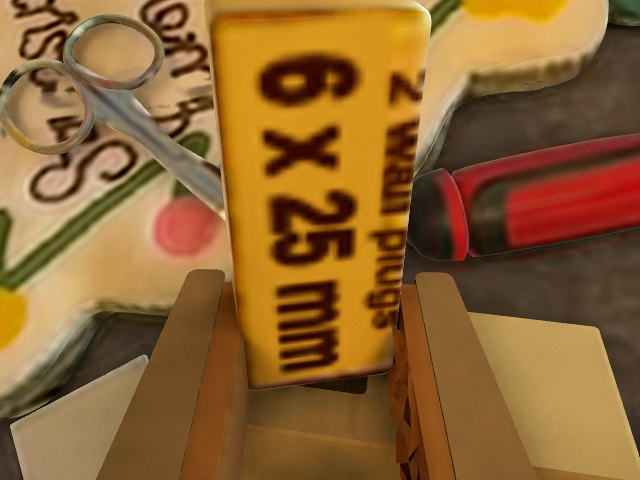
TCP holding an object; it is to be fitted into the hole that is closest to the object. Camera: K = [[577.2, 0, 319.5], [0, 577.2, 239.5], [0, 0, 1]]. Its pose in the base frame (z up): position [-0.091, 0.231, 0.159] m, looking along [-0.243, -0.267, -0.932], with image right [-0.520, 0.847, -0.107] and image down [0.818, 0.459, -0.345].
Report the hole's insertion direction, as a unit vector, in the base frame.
[0.52, 0.20, -0.83]
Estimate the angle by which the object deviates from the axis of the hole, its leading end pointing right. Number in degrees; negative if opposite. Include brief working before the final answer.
Leading end at (314, 362)
30 mm back along its center line: (318, 132)
If it were straight, that would be at (317, 133)
The difference has a component of 1.2 px right
At about 11.2 px/mm, that's 1.2 / 11.2 = 0.1 mm
Its rear end leans asin(0.1 / 30) = 0° that way
Answer: 0
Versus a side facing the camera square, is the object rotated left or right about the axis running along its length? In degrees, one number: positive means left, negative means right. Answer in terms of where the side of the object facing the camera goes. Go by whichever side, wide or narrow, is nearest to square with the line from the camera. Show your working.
Across its leading end, its midline runs from (240, 371) to (384, 352)
Square to the camera, that would run from (241, 360) to (387, 363)
So it's rolled about 11° right
Answer: -11
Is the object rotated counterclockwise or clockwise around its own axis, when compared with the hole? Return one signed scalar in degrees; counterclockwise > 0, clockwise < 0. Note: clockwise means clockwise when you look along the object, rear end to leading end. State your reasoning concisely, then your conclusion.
Across its leading end, its midline runs from (240, 371) to (384, 352)
Matched to the hole, that would run from (243, 352) to (387, 371)
So it's rolled about 20° counterclockwise
Answer: +20
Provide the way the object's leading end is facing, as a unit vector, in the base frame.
[0.53, 0.20, -0.83]
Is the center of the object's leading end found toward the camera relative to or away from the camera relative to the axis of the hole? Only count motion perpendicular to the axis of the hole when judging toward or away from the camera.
Toward
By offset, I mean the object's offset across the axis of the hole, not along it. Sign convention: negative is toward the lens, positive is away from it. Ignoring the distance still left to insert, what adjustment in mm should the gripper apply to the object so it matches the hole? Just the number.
3.7
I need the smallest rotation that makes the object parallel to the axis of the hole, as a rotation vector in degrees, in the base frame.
[0, 0, 0]
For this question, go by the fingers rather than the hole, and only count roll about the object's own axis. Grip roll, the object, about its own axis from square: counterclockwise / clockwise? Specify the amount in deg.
11 deg counterclockwise
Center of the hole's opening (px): (295, 357)
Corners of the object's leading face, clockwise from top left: (238, 349), (376, 331), (393, 375), (243, 396)
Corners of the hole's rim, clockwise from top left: (233, 324), (372, 342), (366, 395), (213, 374)
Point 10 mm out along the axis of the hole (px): (294, 299)
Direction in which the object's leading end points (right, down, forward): [-0.02, 0.81, 0.59]
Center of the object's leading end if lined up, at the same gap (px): (295, 339)
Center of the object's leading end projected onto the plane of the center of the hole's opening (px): (314, 380)
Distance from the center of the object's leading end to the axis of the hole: 4.3 mm
